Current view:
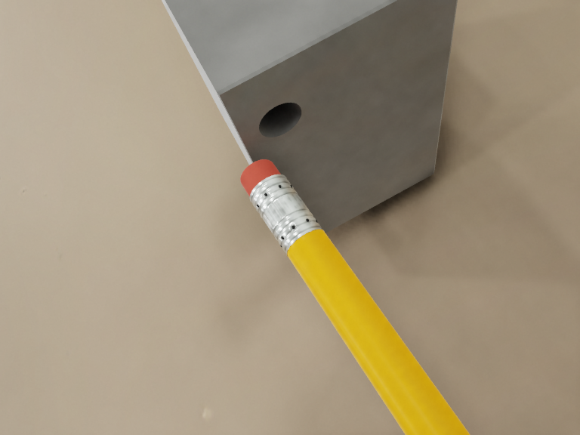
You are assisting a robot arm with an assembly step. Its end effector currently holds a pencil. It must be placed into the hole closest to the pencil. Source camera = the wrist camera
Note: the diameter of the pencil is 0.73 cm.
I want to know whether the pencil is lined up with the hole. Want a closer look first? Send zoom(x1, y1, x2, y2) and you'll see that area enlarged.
zoom(130, 20, 420, 310)
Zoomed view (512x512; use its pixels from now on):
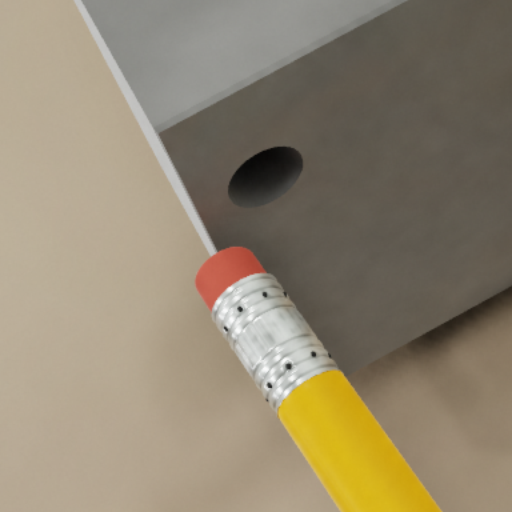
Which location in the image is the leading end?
[221, 267]
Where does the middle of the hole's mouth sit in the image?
[265, 178]
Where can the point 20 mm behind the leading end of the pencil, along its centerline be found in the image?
[329, 424]
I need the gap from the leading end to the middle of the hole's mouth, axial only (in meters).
0.0063 m
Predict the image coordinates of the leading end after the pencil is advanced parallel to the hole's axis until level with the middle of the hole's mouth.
[196, 221]
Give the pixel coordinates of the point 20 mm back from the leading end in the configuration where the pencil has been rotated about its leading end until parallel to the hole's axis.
[314, 433]
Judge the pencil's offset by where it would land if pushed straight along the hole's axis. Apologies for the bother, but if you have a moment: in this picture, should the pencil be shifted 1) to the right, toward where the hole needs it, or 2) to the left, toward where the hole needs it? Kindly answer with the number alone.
1
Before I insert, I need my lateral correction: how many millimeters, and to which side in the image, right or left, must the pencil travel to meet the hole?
8.3 mm, right
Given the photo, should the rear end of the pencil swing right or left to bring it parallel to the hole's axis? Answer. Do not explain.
Left
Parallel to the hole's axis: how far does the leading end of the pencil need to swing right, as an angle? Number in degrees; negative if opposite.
5
